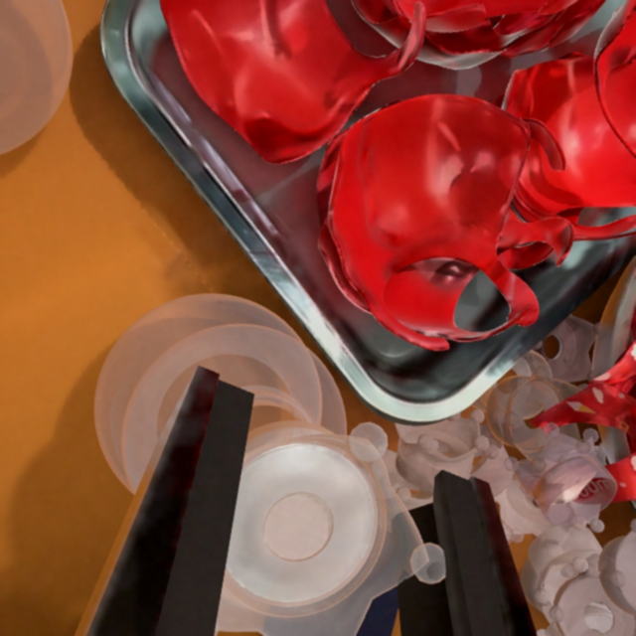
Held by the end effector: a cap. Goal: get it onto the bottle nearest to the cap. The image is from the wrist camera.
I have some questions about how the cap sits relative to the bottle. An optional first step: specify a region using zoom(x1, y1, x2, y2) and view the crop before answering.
zoom(100, 286, 450, 636)
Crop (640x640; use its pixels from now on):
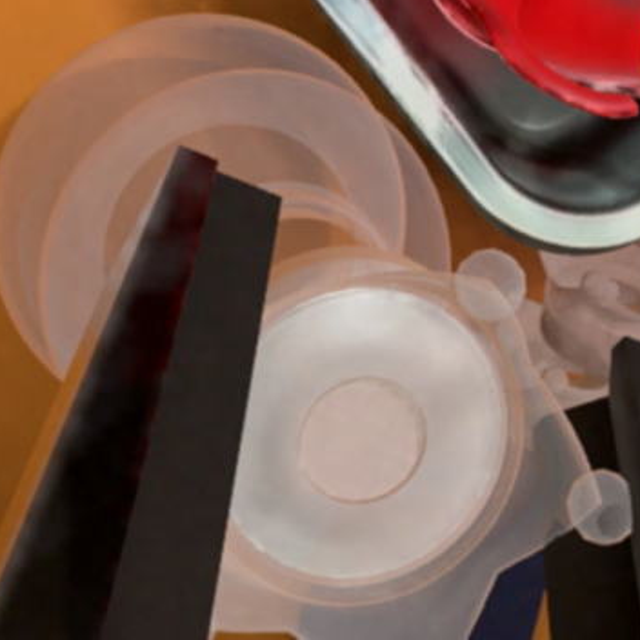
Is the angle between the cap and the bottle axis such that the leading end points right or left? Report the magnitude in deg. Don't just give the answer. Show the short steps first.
Leading end at [342, 394]
30 mm back along its center line: [391, 502]
If it were straight, that would be at [416, 486]
The difference has a component of 24.8 px left
At about 9.47 px/mm, that's 24.8 / 9.47 = 2.6 mm
Its rear end leans asin(2.6 / 30) = 5° that way, so its leading end points right
Final answer: right, 5°
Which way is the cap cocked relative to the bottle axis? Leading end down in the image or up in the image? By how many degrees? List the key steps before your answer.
Leading end at [342, 394]
30 mm back along its center line: [391, 502]
If it were straight, that would be at [416, 486]
The difference has a component of 13.7 px down in the image
At about 9.8 px/mm, that's 13.7 / 9.8 = 1.4 mm
Its rear end leans asin(1.4 / 30) = 3° that way, so its leading end points up in the image
Final answer: up, 3°
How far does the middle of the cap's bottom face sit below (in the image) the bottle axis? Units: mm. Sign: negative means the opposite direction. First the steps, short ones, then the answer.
Leading end at [342, 394], bottle at [293, 323]
Gap along the axis ≈ 28.6 mm
Pushed straight on, it lands at [295, 335]
Its miss has a component of 12.7 px down in the image
Scale that way ≈ 6.48 px/mm
Offset = 12.7 / 6.48 = 2.0 mm
Final answer: 2.0
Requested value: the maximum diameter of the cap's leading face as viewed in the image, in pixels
308 px
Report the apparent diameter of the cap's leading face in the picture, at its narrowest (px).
282 px
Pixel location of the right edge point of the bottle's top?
[407, 314]
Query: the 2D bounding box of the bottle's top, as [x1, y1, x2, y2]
[173, 206, 406, 441]
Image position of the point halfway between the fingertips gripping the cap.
[418, 311]
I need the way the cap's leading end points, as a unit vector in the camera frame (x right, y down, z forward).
[-0.22, -0.06, 0.97]
